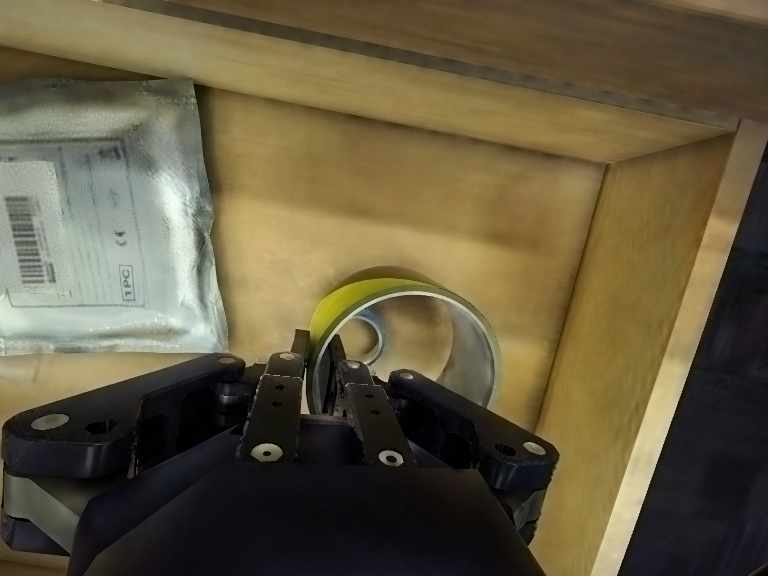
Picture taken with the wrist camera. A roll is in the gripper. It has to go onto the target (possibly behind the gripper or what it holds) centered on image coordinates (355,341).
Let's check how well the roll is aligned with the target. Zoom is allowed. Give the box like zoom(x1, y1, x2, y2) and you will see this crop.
zoom(290, 250, 560, 520)
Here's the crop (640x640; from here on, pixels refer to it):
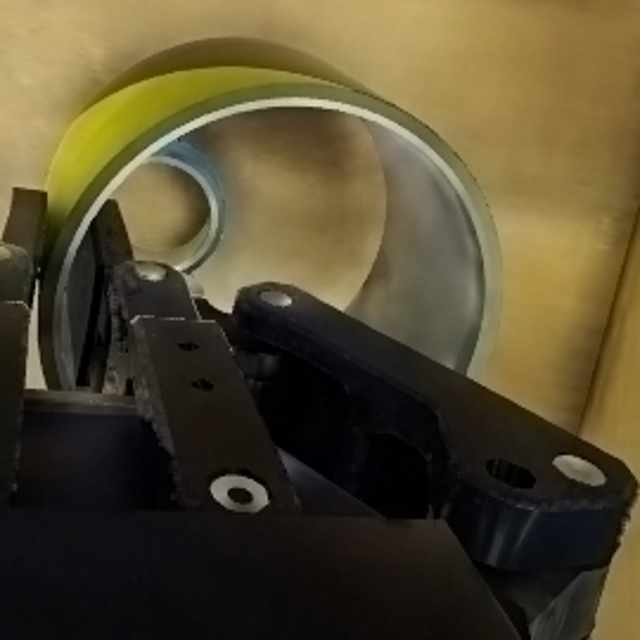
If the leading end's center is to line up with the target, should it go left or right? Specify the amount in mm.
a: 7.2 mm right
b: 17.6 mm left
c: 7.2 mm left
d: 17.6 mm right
b
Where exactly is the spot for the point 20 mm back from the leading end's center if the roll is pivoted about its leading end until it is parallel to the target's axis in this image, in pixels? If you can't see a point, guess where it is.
(229, 248)
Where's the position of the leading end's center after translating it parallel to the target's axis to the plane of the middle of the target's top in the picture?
(227, 204)
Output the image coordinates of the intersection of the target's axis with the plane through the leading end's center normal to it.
(152, 230)
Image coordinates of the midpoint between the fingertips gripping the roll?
(58, 241)
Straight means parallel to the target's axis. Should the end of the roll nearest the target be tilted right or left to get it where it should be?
right
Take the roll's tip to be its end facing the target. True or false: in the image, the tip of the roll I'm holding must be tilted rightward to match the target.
True
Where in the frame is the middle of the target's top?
(155, 216)
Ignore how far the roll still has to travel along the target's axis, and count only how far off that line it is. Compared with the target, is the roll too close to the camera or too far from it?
Too close
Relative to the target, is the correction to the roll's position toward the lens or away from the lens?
Away from the lens
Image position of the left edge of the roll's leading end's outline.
(41, 212)
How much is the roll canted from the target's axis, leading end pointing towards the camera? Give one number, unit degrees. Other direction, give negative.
0
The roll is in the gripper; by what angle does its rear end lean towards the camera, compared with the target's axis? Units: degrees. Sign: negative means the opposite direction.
0
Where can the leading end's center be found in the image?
(228, 217)
